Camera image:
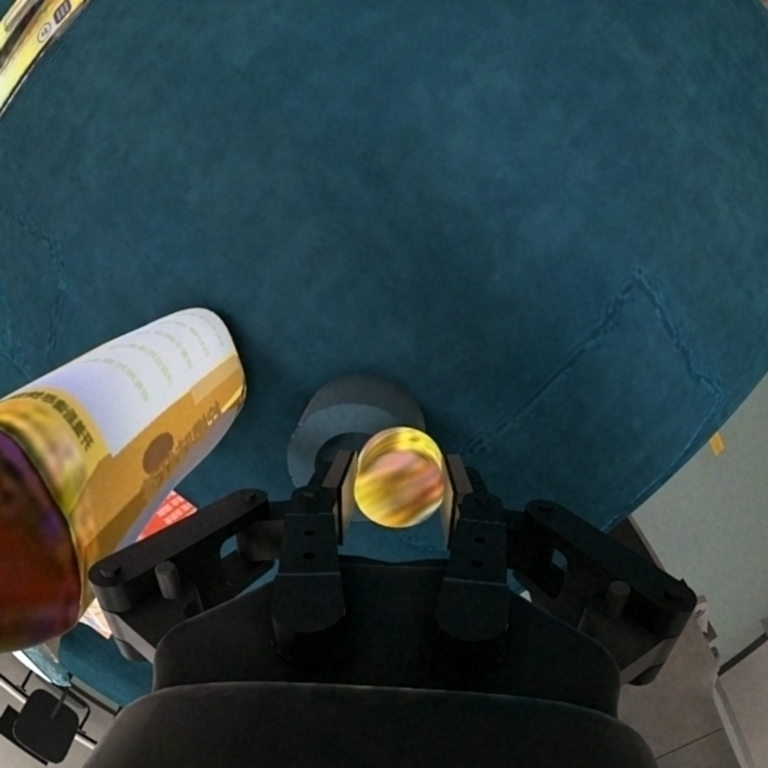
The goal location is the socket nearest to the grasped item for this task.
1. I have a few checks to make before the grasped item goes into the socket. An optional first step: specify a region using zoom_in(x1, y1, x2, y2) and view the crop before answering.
zoom_in(260, 330, 570, 640)
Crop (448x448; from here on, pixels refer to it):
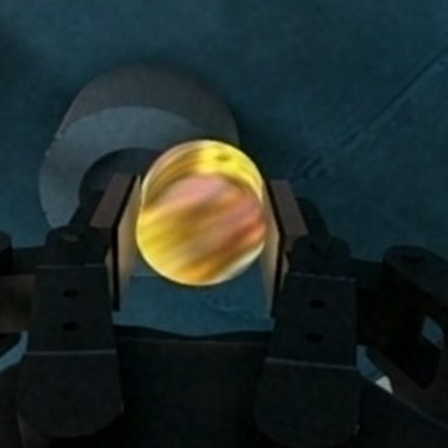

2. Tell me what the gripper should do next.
Swing the grasped item's tail end 5.3° away from the camera, pivoting on its leading end. Move the grasped item 19 mm left and 14 mm away from the camera. Then guide it straight in.

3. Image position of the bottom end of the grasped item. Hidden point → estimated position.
[202, 194]

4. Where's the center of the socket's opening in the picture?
[138, 200]

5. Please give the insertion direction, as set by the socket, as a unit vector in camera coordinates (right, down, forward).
[0.06, -0.38, 0.93]

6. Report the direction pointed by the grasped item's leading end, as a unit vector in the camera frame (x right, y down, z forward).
[0.07, -0.29, 0.96]

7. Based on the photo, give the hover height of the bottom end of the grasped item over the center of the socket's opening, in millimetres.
13

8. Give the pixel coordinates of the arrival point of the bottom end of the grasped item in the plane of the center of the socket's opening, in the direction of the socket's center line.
[203, 171]
